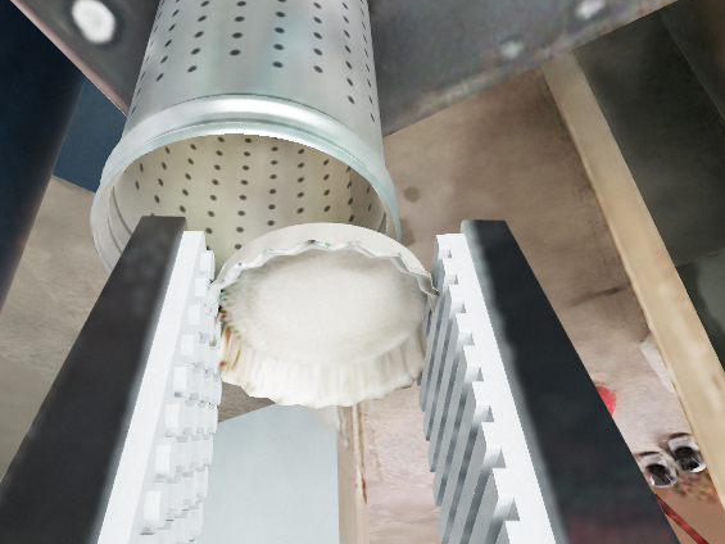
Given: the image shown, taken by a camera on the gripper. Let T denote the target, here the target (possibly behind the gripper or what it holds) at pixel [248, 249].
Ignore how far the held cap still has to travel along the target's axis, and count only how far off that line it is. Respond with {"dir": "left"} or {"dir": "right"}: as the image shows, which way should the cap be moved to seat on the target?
{"dir": "left"}
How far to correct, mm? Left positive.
9.1 mm
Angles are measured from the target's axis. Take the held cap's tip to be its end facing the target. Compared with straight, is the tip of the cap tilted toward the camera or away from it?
The tip is tilted 4.3° away from the camera.
